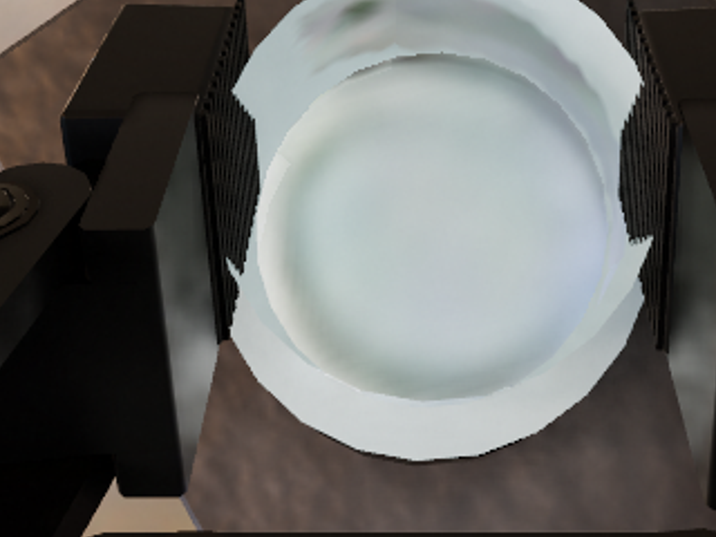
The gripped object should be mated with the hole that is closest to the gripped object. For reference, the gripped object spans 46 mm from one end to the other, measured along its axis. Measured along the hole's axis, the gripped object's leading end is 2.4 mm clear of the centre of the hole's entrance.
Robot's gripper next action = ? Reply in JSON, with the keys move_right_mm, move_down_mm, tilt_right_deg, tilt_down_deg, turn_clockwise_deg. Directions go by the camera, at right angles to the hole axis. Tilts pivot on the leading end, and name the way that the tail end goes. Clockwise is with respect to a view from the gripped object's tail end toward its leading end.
{"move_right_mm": -0.3, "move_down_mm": 0.1, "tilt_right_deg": -8, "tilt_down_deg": -1, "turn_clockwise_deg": 0}
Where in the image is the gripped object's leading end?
[428, 252]
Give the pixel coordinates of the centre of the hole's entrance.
[428, 256]
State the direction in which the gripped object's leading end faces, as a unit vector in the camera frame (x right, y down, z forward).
[0.04, 0.34, 0.94]
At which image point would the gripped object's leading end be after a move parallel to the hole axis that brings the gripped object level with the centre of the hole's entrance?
[431, 255]
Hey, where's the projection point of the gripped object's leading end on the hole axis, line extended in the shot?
[425, 253]
